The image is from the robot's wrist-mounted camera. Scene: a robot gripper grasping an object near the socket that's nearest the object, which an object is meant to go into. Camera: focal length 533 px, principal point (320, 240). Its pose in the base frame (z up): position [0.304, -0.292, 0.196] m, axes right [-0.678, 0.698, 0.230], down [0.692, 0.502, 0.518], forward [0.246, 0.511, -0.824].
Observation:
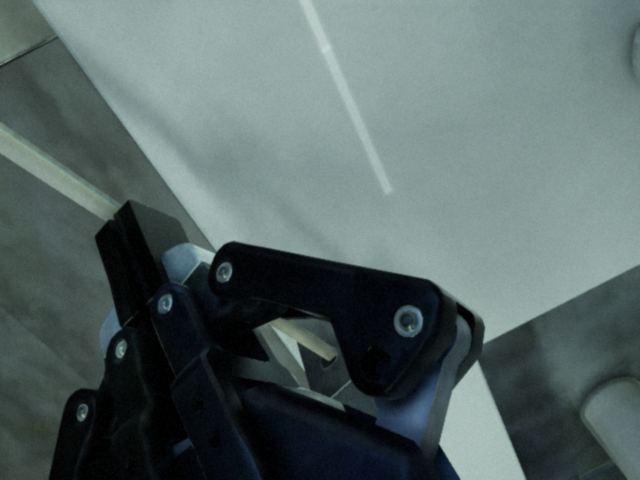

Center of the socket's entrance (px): (328, 358)
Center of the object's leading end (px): (331, 354)
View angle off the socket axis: 52°
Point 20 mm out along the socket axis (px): (294, 339)
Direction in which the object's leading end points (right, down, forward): [0.66, 0.54, 0.52]
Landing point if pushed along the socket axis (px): (337, 358)
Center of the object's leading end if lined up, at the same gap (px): (322, 355)
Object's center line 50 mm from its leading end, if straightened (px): (236, 300)
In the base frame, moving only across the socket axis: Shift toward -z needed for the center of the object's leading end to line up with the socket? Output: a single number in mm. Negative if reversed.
3
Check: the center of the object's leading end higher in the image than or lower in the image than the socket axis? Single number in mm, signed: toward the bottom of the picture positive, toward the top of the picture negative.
-2
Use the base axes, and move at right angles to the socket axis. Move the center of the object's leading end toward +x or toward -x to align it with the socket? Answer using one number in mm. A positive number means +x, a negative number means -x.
4
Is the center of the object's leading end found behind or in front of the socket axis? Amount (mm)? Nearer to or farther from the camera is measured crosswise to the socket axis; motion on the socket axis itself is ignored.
In front, 5 mm
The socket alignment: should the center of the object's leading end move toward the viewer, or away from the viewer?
Away
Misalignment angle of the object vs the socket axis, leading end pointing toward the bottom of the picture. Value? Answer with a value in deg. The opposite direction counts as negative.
3
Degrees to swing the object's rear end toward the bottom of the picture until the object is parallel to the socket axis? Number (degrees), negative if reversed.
3
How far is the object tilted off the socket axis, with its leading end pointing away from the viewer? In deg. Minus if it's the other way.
1
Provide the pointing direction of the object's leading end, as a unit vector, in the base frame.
[0.06, 1.00, 0.00]
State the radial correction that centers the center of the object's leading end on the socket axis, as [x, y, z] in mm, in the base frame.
[4.1, 0.0, -3.4]
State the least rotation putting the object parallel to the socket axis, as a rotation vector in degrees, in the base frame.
[0, 0, 3]
